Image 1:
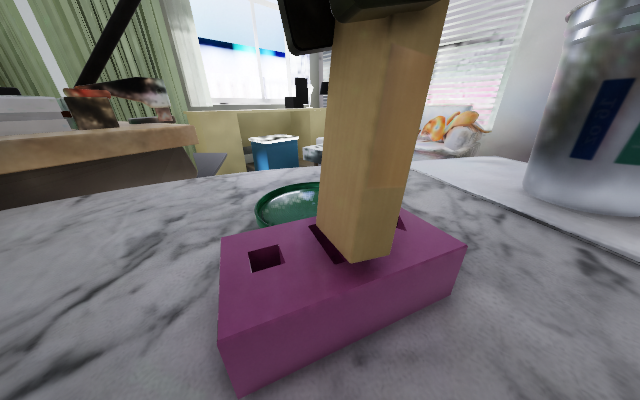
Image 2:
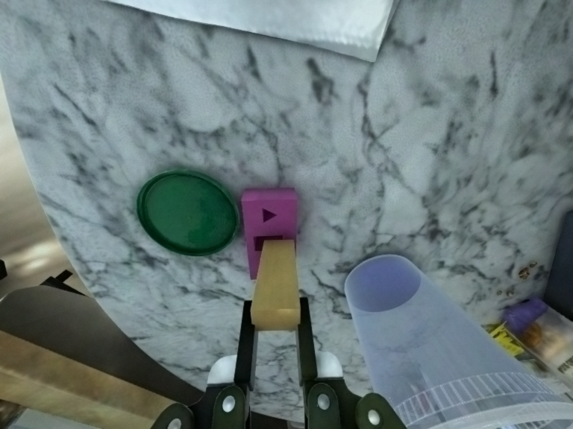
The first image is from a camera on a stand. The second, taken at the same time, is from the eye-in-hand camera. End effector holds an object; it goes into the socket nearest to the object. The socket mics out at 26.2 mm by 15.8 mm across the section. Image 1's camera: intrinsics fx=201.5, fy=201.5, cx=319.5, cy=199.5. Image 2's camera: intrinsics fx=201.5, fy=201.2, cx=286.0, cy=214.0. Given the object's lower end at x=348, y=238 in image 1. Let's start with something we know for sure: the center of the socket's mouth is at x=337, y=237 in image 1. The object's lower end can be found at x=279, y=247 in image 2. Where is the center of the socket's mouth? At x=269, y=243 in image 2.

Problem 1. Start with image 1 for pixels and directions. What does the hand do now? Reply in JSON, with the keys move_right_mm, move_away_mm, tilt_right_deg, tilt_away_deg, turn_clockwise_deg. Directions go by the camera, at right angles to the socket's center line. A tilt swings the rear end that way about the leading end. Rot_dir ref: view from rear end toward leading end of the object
{"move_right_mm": -4.1, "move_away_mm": 7.9, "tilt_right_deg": -5, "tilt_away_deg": -7, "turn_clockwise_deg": 1}
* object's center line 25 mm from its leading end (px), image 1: x=359, y=167
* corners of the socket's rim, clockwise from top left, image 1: x=307, y=225, x=339, y=218, x=374, y=252, x=334, y=265
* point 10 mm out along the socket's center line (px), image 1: x=338, y=215
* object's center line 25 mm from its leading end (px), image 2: x=278, y=264
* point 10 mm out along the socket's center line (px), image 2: x=268, y=250
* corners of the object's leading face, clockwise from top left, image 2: x=264, y=239, x=294, y=239, x=294, y=254, x=265, y=255
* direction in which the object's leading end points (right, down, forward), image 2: [-0.01, -0.35, 0.94]
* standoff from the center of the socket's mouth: 5.4 mm
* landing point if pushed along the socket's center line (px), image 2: x=279, y=243
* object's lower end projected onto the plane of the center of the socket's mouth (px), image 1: x=348, y=251
